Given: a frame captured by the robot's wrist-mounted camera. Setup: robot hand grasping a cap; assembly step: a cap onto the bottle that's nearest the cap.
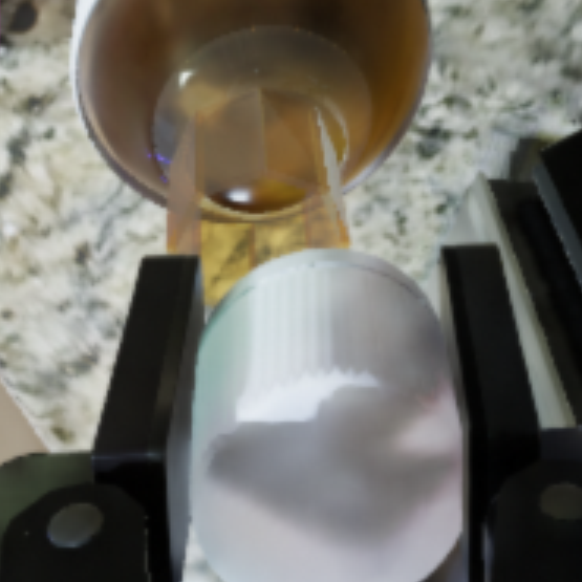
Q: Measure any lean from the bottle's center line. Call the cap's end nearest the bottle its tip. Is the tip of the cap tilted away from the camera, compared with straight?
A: Yes

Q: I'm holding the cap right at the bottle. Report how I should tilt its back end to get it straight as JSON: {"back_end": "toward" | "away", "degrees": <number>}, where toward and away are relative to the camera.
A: {"back_end": "away", "degrees": 7}

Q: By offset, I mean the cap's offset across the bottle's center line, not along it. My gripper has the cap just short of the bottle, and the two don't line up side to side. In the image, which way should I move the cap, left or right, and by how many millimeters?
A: Left, 6.4 mm

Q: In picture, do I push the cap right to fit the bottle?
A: No

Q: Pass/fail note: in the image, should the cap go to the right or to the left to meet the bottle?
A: To the left

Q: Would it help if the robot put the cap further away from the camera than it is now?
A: Yes

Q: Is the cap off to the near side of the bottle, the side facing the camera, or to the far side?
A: near

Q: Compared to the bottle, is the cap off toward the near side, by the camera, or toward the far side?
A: Toward the near side, 1.8 mm.
